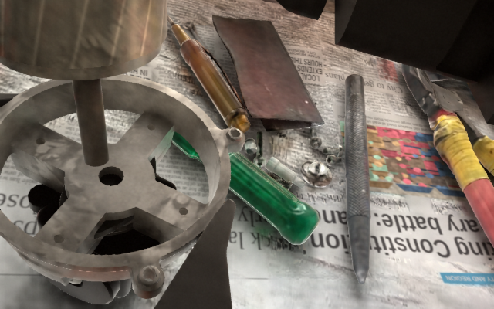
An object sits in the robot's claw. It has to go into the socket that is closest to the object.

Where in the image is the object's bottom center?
(96, 158)

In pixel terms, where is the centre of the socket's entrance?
(111, 176)

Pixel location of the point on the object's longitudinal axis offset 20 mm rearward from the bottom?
(89, 106)

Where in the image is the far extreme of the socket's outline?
(111, 166)

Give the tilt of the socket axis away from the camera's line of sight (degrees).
37°

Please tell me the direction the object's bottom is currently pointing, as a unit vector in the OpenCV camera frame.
[-0.11, 0.78, 0.61]

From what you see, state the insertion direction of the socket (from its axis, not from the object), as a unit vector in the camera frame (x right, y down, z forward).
[-0.26, 0.63, 0.73]

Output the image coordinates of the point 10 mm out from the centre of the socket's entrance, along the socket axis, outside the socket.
(112, 157)

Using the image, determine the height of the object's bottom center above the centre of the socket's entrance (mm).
10 mm

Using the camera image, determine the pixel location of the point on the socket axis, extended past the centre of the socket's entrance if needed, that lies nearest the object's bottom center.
(112, 157)

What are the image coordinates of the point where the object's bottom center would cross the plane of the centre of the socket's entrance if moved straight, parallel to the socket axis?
(96, 177)

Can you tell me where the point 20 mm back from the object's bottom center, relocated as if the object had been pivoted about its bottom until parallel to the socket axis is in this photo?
(97, 115)

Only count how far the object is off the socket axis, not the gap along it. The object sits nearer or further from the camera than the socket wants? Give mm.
Nearer, 1 mm.

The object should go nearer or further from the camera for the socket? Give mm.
Further, 1 mm.

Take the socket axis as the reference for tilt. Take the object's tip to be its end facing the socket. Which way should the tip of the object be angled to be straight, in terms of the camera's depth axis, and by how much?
Away from the camera, 12°

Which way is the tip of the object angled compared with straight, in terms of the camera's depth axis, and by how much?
Toward the camera, 12°
